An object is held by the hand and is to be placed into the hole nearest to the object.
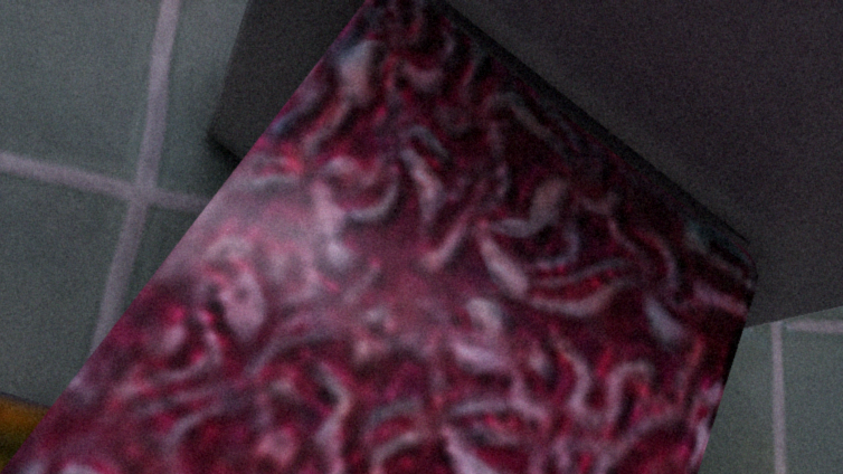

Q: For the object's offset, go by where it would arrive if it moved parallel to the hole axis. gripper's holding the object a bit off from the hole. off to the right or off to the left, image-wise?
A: to the right
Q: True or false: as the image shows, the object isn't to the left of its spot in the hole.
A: True
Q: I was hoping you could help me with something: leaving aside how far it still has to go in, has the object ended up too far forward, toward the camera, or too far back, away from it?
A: forward
